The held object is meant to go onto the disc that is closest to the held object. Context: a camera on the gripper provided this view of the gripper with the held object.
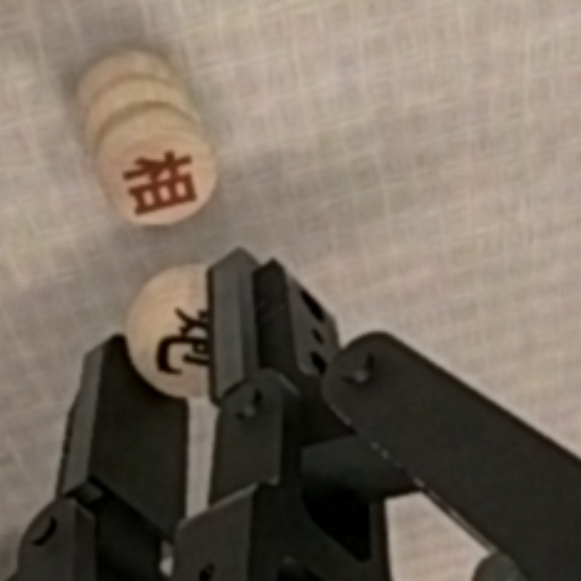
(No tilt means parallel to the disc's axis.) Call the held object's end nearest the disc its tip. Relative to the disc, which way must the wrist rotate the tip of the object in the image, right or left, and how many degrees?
Left, 12 degrees
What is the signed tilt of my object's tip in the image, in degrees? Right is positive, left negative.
12°
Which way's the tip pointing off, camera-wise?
Away from the camera.
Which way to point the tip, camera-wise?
Toward the camera.
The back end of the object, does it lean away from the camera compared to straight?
No
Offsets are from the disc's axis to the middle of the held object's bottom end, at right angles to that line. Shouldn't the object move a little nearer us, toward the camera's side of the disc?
Yes
